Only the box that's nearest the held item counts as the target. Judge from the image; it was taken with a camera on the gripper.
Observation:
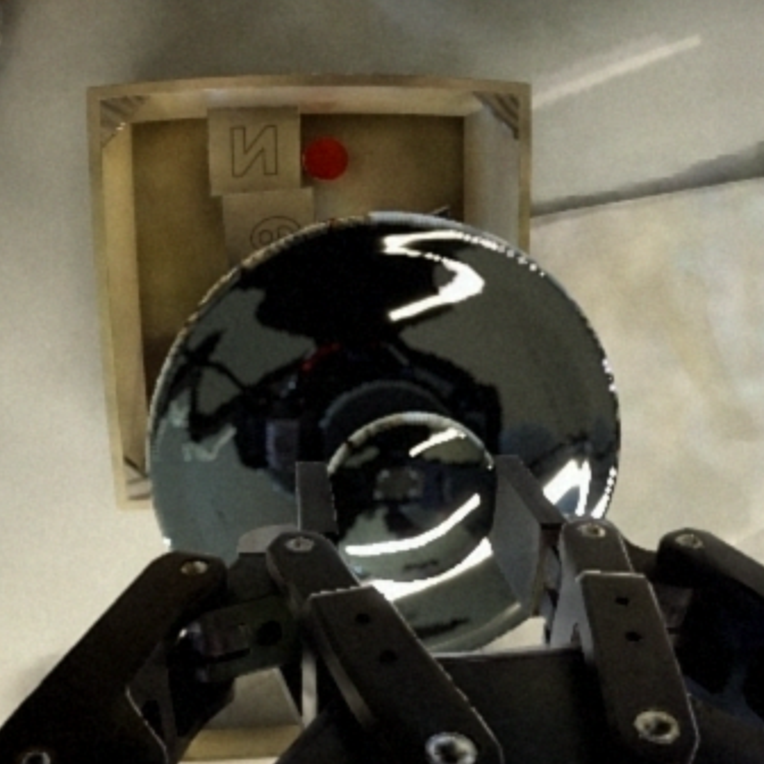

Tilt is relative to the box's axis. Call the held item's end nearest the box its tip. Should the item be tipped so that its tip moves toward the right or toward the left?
Its tip should move toward the left.
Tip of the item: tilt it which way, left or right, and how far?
2° to the left
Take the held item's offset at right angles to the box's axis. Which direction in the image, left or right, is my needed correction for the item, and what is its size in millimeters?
Left, 16.5 mm
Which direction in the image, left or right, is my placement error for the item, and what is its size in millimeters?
Right, 16.5 mm
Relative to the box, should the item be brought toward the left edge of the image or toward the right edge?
It should be brought toward the left edge.
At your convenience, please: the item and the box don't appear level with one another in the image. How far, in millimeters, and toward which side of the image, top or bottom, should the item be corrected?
Toward the top, 39.7 mm
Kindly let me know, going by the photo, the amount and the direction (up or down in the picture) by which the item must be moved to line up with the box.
Up, 39.7 mm
